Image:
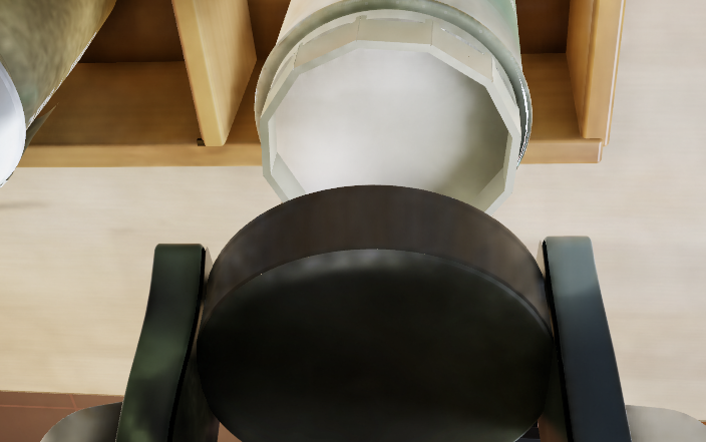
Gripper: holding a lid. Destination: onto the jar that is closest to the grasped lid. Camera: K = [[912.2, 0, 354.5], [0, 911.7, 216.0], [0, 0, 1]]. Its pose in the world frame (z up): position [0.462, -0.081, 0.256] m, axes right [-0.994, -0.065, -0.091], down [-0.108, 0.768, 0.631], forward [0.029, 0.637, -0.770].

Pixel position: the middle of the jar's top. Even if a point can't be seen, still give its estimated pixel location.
(387, 157)

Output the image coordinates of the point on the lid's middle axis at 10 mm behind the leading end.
(374, 369)

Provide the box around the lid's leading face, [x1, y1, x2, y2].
[205, 184, 547, 419]

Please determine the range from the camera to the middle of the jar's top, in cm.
15.3 cm

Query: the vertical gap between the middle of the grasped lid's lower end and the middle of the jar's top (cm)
2.99

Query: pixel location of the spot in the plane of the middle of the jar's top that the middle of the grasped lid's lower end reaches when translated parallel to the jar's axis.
(388, 192)

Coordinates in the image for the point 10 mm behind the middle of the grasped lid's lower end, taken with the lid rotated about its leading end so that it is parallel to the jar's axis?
(370, 368)

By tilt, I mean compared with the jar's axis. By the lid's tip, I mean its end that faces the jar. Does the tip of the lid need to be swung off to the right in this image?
Yes.

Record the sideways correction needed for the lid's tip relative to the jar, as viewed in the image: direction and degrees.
Right, 4°

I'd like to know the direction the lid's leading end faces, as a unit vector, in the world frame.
[0.06, -0.03, -1.00]

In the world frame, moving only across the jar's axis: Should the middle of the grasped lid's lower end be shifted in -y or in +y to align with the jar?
-y

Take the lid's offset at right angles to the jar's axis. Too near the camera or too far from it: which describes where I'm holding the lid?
Too far from it.

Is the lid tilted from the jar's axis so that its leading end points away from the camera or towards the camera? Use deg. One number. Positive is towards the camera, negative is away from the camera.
1

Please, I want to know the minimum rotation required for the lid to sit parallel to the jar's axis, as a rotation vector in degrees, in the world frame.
[1, 4, 0]

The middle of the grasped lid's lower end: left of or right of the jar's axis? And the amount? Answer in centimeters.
0.07 cm right

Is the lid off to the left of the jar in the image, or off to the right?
It's off to the right.
